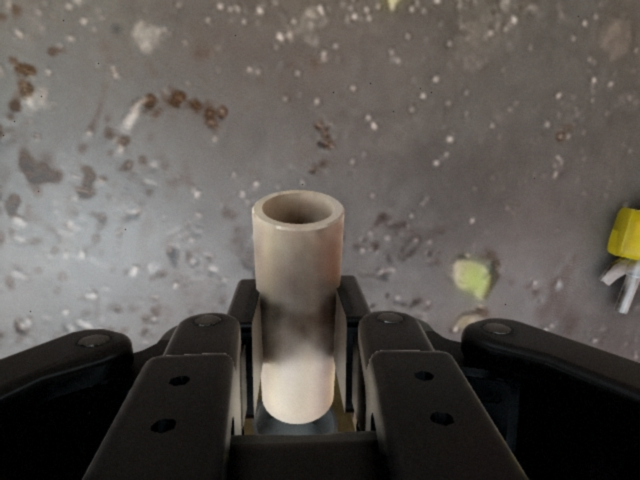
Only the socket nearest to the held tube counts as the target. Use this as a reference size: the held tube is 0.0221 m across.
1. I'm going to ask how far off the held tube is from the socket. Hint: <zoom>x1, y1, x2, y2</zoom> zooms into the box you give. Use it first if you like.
<zoom>140, 120, 500, 480</zoom>
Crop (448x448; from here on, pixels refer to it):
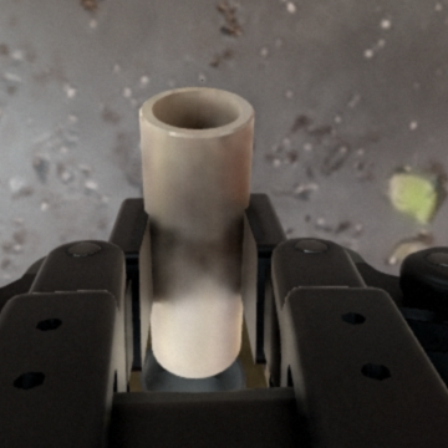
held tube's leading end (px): (196, 341)
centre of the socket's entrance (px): (193, 374)
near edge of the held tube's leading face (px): (188, 379)
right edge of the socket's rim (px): (241, 384)
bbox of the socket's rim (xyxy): [144, 335, 241, 419]
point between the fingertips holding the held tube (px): (196, 235)
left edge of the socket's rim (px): (145, 364)
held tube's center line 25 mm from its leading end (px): (196, 264)
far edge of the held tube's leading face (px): (203, 309)
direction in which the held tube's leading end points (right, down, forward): [-0.03, 0.87, 0.49]
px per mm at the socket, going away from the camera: 3.2
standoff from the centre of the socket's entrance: 12 mm
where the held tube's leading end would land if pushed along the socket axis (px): (189, 374)

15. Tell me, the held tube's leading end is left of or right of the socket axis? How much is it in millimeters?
1 mm left

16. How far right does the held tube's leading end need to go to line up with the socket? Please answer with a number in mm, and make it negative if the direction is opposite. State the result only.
+1

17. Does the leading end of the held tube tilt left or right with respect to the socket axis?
right
